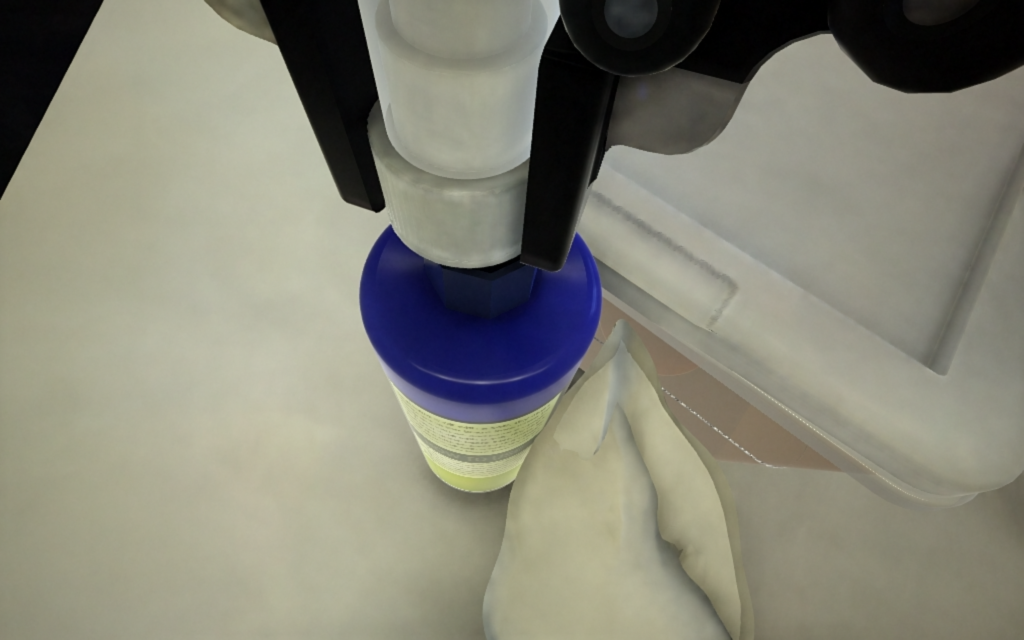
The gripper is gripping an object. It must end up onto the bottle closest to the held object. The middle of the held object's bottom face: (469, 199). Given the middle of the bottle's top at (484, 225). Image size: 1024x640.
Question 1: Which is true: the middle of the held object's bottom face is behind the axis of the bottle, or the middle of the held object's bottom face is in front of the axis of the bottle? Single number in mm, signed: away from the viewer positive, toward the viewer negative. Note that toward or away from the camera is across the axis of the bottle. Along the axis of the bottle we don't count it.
+3.3
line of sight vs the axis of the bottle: 37°
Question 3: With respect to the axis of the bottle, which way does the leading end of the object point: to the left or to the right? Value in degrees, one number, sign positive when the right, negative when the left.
+1
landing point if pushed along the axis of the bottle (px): (469, 209)
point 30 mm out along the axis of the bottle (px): (487, 70)
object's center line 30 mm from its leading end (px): (462, 28)
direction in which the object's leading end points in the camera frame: [-0.05, 0.44, 0.90]
